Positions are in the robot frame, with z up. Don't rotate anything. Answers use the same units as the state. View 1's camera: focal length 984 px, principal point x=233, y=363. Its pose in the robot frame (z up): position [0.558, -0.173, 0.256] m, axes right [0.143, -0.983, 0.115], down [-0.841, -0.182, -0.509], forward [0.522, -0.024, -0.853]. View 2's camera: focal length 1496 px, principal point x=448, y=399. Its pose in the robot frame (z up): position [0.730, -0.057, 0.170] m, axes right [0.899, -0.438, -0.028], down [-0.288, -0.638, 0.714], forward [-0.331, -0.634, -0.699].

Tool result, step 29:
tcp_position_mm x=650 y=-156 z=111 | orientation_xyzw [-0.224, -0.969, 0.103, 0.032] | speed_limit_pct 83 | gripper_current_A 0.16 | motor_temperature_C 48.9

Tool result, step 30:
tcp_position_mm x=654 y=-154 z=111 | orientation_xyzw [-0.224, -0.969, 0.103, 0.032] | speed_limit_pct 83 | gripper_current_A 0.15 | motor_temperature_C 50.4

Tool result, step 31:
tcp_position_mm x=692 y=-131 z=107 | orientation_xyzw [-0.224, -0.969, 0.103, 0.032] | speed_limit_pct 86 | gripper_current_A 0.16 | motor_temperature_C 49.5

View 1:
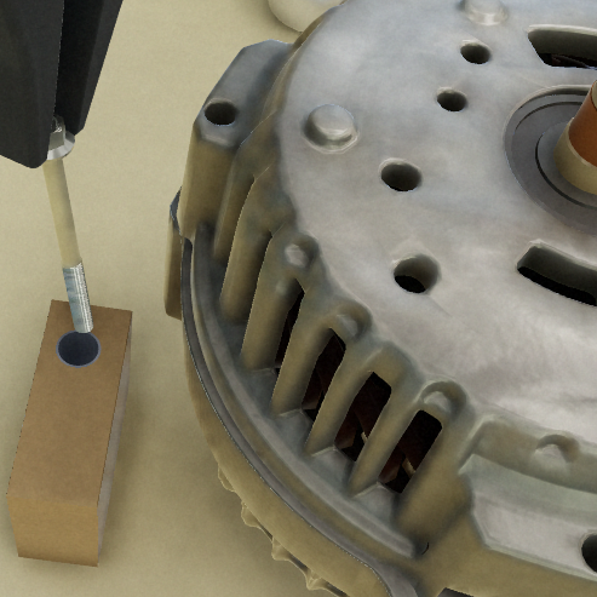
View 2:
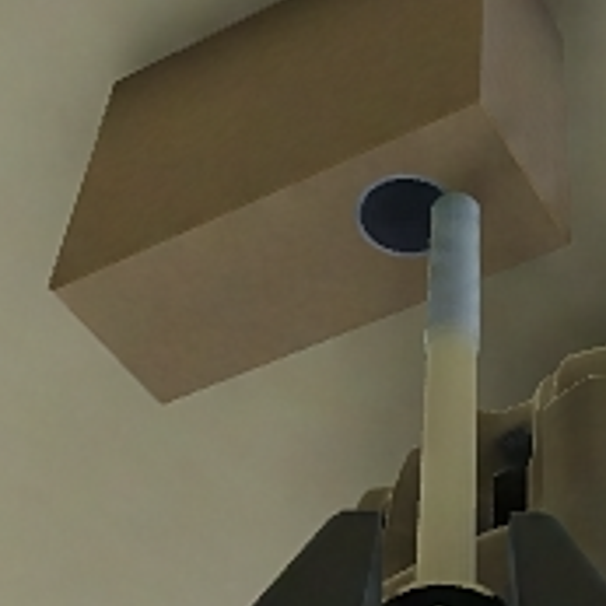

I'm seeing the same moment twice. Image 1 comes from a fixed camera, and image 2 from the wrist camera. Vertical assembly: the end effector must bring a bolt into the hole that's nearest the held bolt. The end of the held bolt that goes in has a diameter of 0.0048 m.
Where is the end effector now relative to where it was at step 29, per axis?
x=42 y=25 z=-4

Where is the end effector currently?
x=692 y=-131 z=107

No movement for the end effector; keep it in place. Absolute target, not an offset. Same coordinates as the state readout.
x=692 y=-131 z=107
